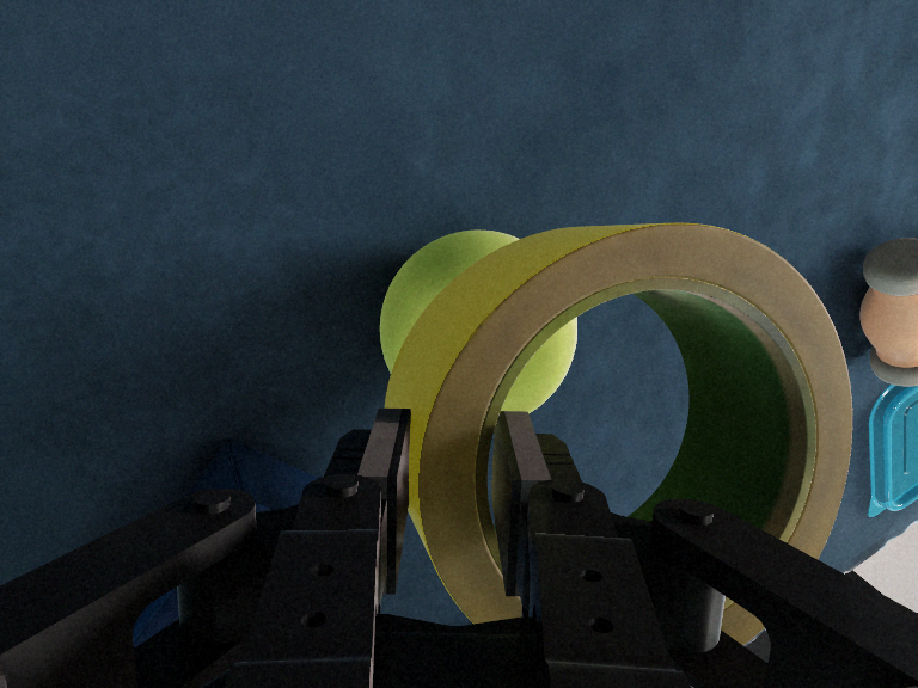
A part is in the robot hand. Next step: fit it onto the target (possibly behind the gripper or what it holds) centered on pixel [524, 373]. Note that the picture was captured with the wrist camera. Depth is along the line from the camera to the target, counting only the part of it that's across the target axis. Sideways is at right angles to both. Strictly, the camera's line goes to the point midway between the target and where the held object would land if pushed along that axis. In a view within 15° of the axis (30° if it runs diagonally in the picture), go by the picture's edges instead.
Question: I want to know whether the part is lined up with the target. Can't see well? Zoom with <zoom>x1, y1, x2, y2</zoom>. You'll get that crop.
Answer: <zoom>280, 30, 840, 590</zoom>
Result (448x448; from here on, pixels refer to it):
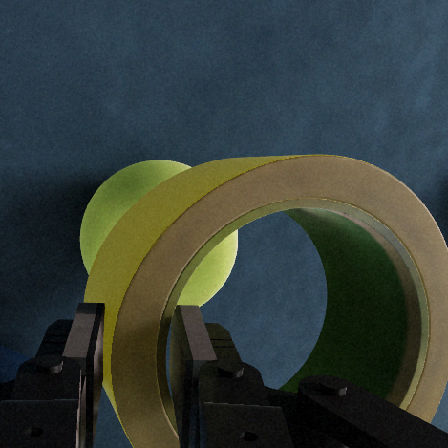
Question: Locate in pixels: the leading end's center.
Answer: [230, 304]
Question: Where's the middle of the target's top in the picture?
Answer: [195, 274]
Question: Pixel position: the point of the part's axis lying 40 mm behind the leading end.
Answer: [284, 336]
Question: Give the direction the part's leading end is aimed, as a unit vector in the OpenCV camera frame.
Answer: [-0.24, -0.14, 0.96]
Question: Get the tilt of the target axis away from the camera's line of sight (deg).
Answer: 41°
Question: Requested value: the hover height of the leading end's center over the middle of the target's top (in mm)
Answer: 17.7 mm
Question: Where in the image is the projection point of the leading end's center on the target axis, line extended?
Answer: [219, 298]
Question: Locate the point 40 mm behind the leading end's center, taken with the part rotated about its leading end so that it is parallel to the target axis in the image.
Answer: [301, 372]
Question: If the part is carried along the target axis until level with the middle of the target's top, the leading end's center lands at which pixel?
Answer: [206, 281]
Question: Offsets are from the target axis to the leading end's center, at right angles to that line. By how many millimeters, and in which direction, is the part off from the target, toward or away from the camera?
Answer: 6.1 mm away from the camera
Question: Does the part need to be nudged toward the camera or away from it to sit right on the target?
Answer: Toward it
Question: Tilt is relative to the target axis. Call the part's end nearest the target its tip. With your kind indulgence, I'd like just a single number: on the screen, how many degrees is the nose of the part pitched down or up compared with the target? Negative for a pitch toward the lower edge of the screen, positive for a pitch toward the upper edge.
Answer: -6°
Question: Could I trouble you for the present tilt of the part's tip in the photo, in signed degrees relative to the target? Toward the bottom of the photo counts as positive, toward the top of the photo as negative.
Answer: +6°
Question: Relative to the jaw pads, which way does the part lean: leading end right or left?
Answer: Left
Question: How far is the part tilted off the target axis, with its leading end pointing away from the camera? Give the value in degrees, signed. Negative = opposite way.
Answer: 20
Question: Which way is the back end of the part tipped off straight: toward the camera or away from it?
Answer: The back end is tipped toward the camera.
